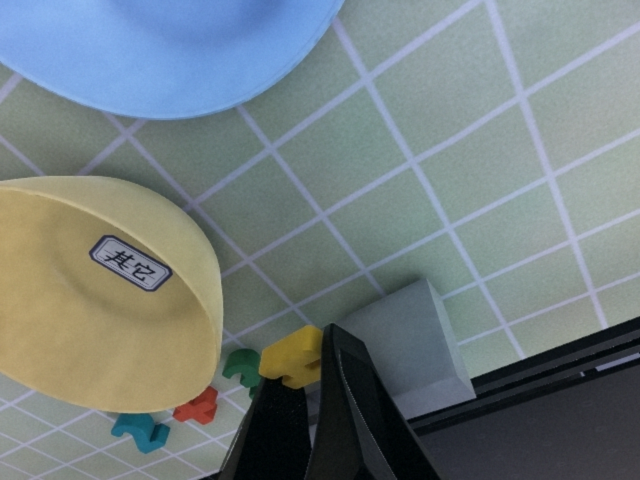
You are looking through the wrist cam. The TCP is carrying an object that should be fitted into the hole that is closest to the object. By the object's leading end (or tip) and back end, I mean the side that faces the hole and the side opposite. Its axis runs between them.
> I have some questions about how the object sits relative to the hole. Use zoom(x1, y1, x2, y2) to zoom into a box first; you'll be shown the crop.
zoom(250, 290, 410, 450)
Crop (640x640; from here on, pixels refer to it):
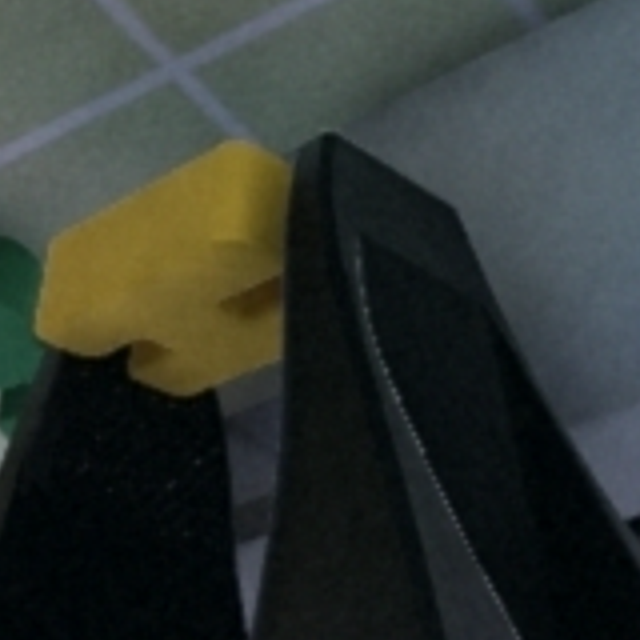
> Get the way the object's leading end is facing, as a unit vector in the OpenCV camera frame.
[0.73, 0.51, 0.45]
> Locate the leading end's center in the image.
(284, 311)
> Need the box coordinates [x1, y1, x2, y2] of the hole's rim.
[212, 324, 461, 514]
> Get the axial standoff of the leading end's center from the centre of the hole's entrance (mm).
16 mm
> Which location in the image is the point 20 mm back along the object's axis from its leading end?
(145, 246)
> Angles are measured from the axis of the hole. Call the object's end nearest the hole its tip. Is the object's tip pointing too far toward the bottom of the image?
No
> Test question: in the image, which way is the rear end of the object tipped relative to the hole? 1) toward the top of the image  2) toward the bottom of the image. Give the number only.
2
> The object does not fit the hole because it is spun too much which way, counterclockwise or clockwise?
clockwise
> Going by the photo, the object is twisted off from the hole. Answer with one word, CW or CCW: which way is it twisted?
CW
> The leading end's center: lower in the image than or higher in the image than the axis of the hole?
Higher
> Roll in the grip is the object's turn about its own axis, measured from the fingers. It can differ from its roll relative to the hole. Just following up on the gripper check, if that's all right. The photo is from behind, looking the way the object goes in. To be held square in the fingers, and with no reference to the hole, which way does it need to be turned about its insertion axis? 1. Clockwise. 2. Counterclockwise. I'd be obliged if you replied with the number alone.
2
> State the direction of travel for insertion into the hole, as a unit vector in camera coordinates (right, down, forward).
[0.62, 0.68, 0.40]
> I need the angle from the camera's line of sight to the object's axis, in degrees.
53°
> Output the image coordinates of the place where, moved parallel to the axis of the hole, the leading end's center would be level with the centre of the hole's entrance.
(369, 384)
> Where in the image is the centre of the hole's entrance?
(332, 420)
